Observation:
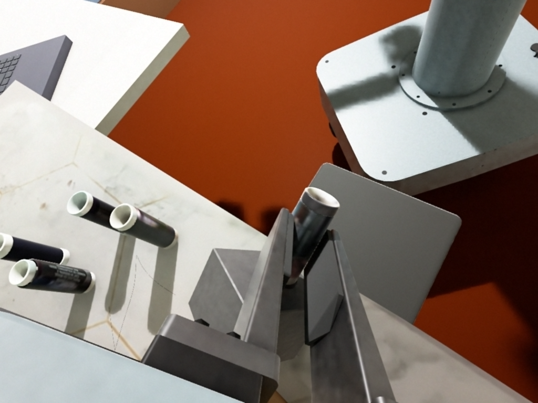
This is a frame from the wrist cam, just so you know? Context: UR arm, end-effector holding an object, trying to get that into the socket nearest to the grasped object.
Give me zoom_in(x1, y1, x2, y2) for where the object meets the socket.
zoom_in(220, 180, 360, 320)
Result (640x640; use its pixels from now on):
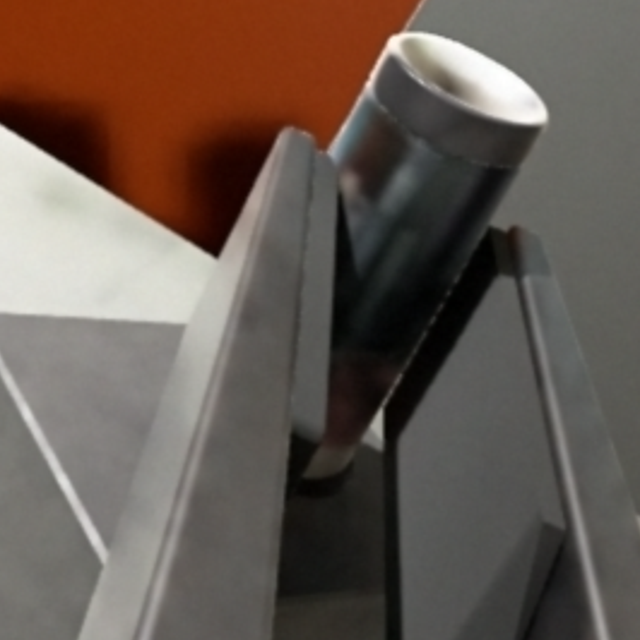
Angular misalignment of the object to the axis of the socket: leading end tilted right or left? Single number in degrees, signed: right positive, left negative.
0
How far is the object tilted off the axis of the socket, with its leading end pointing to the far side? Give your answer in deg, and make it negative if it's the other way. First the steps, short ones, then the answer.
If it were straight, the object would be seen about 61° from end-on
It's seen about 55° from end-on
Its tail end leans 61 - 55 = 6° to the near side, so its leading end points to the far side
Answer: 6
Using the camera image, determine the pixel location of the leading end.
(279, 422)
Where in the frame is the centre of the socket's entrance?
(271, 431)
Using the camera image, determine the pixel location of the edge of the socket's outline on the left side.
(192, 384)
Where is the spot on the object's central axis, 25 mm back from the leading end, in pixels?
(365, 267)
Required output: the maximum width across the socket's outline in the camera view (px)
186
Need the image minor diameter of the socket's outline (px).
93
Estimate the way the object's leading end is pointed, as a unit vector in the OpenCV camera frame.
[-0.39, 0.83, 0.40]
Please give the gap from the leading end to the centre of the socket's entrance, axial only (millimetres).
1.9
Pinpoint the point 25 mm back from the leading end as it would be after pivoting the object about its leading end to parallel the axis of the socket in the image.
(371, 260)
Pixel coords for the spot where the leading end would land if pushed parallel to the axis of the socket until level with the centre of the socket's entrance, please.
(273, 434)
